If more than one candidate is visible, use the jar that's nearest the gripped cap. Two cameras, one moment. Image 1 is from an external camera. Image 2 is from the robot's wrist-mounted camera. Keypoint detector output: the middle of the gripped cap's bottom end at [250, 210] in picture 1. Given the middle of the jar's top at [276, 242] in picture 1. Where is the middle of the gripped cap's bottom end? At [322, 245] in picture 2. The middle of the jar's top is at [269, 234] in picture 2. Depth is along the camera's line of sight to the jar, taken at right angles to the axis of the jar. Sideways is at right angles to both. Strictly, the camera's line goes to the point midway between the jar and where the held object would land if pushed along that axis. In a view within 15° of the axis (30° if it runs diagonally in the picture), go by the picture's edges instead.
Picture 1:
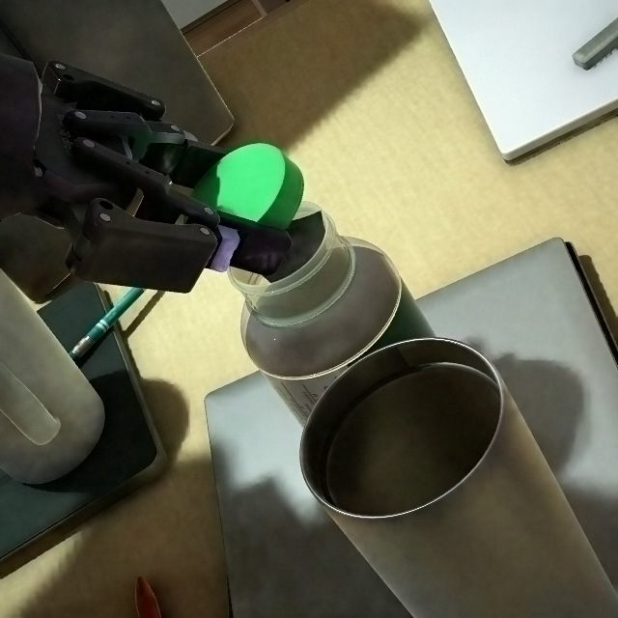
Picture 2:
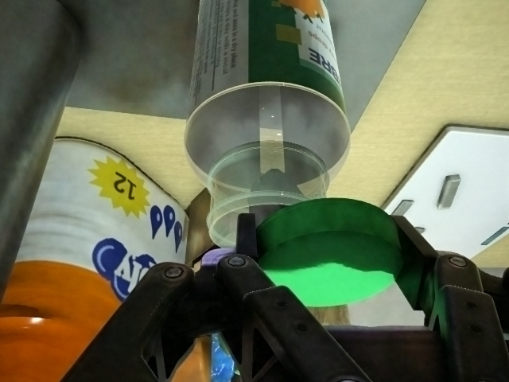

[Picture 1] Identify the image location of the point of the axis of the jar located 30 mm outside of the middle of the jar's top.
[246, 197]

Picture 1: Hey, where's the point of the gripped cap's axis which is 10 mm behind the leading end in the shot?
[237, 197]

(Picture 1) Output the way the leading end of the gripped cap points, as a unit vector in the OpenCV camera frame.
[0.55, 0.54, 0.64]

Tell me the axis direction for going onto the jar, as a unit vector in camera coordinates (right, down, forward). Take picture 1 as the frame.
[0.42, 0.63, 0.65]

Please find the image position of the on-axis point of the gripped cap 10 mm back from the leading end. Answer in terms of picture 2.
[326, 266]

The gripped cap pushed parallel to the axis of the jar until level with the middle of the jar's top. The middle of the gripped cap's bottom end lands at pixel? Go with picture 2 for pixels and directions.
[321, 230]

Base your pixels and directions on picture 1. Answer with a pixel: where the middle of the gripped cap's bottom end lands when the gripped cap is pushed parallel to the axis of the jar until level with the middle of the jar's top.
[256, 220]

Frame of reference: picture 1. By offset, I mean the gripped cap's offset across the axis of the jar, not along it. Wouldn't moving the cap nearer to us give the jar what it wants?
Yes

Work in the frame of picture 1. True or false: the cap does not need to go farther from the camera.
True

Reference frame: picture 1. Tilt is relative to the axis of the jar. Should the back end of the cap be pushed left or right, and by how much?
Right, 9°
